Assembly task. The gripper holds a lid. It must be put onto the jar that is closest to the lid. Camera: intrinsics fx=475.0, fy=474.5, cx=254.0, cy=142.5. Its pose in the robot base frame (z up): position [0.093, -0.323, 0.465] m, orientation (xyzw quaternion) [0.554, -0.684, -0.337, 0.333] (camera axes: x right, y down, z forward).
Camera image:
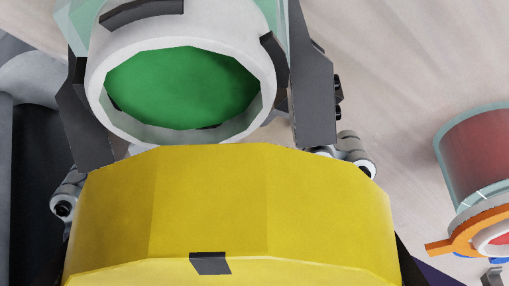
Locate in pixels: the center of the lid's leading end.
(233, 213)
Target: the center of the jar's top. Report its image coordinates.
(183, 104)
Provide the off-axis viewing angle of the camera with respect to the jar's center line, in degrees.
52
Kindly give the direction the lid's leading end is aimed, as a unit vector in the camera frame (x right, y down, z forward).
[0.00, -0.87, 0.49]
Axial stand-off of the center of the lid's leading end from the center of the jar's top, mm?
29 mm
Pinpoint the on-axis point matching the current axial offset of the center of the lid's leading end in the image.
(183, 216)
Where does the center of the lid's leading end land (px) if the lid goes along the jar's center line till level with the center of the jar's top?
(226, 103)
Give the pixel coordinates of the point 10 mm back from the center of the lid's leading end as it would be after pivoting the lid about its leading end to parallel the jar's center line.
(236, 259)
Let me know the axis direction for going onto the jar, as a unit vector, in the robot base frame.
[0.00, 0.00, -1.00]
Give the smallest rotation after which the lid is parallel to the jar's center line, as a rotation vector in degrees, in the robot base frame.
[5, 4, 0]
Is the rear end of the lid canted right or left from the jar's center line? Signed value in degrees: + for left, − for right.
4
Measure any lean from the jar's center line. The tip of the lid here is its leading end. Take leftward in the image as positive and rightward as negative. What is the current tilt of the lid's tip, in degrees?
-4°
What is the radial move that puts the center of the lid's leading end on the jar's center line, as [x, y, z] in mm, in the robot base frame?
[2.3, 10.1, 0.0]
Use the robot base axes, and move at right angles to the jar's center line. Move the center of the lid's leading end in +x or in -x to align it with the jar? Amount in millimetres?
2 mm +x
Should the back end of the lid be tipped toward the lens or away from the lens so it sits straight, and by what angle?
Toward the lens, 5°
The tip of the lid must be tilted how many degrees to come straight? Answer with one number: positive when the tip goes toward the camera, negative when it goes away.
-5°
